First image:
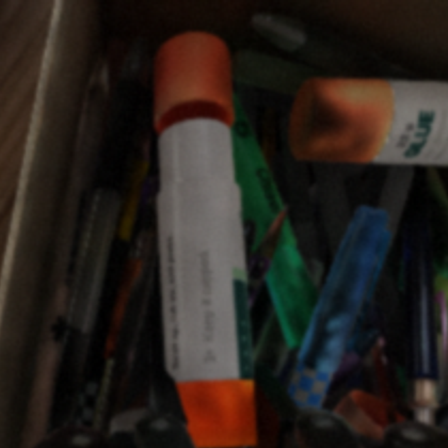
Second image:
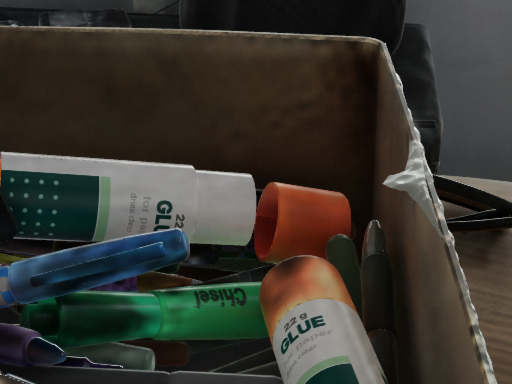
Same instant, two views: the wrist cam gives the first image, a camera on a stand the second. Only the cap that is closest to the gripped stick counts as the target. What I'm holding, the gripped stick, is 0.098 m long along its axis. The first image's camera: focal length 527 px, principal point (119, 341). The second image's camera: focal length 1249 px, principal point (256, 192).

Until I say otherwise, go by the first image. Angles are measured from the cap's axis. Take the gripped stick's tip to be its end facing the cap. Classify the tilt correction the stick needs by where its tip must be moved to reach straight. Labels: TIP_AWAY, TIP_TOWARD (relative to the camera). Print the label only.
TIP_AWAY
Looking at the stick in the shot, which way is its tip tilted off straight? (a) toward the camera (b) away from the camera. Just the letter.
a
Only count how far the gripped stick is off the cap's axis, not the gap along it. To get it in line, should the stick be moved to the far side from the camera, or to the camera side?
To the far side from the camera, 3 mm.
